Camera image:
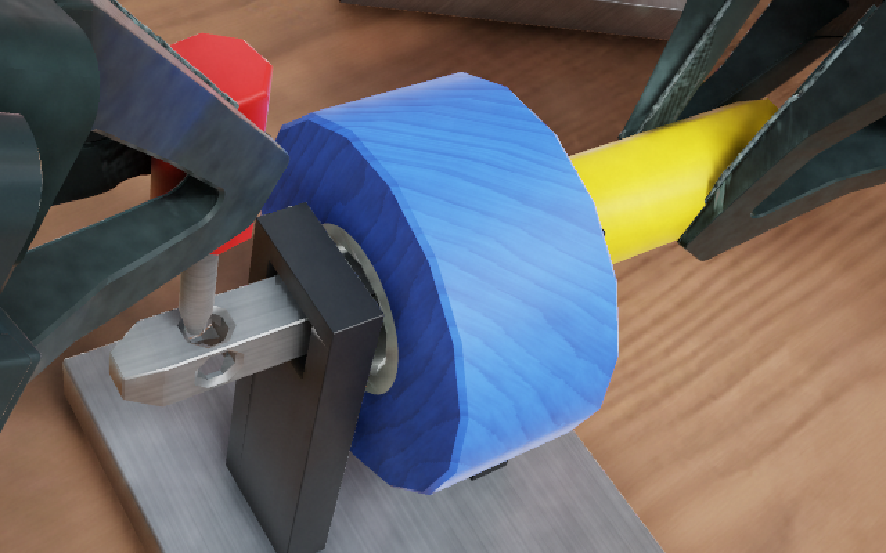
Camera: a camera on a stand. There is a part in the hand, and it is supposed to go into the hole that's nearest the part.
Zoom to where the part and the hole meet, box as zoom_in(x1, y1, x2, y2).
zoom_in(100, 240, 270, 410)
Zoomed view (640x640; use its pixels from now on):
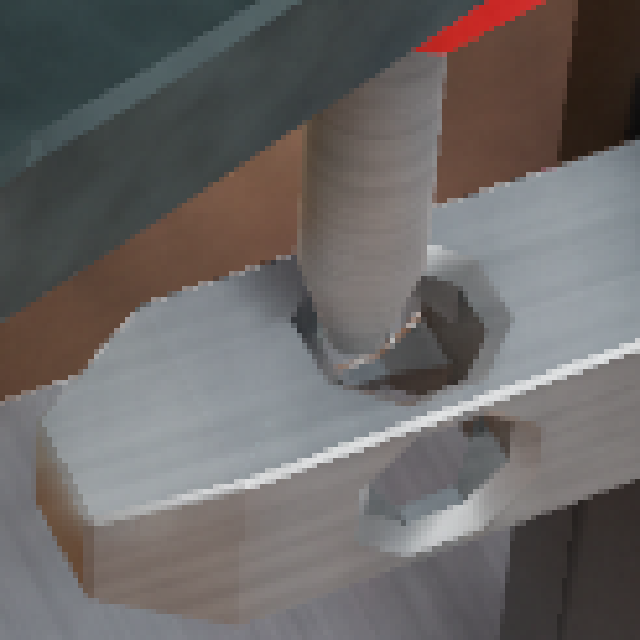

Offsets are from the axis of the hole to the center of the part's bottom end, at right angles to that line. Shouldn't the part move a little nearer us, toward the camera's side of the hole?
No

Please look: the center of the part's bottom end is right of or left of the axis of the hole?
Left

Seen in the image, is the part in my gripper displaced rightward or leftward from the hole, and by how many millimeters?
Leftward, 2.0 mm

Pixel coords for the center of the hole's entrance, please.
(403, 319)

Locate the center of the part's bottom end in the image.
(355, 337)

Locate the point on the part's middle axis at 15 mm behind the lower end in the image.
(372, 116)

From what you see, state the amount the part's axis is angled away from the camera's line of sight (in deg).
38°

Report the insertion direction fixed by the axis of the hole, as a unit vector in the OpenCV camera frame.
[-0.19, 0.64, 0.75]

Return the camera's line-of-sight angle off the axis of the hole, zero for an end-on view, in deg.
38°

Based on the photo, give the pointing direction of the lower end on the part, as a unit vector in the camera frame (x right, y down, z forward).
[-0.19, 0.65, 0.74]

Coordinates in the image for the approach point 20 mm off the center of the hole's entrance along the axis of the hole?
(430, 24)

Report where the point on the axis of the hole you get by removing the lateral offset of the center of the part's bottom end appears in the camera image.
(404, 310)
